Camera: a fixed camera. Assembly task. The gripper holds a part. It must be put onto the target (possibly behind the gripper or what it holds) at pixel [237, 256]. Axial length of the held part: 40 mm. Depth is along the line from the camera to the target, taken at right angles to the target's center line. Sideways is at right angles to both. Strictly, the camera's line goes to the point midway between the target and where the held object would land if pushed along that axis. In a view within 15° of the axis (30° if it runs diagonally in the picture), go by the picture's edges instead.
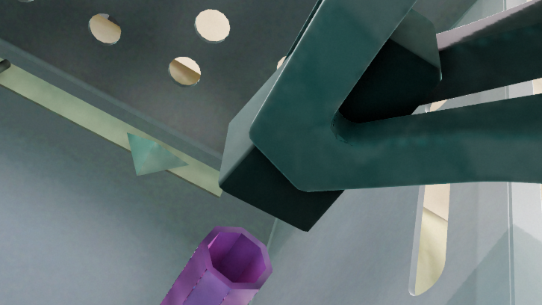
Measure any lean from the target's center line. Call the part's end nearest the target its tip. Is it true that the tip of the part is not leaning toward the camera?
No
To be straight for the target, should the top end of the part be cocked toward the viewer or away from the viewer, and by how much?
Toward the viewer, 4°
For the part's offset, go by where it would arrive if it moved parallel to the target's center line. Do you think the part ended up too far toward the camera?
No
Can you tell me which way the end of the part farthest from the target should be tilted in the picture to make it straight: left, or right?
Left
